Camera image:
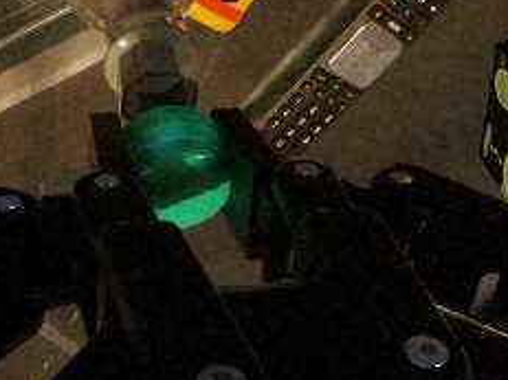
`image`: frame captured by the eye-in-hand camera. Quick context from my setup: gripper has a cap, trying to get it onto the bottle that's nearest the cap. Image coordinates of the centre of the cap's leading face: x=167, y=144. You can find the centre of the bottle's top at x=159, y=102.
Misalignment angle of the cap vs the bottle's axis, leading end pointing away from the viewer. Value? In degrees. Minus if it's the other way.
1
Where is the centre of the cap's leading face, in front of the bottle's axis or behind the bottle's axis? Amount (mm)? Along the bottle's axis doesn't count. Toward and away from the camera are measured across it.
behind, 3 mm
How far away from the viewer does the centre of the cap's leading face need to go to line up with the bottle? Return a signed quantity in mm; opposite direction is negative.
-3
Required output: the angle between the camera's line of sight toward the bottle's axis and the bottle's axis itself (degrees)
42 deg
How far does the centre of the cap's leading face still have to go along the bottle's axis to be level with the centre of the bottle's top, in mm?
12 mm
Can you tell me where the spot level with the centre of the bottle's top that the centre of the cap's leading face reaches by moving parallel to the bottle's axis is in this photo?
x=160, y=111
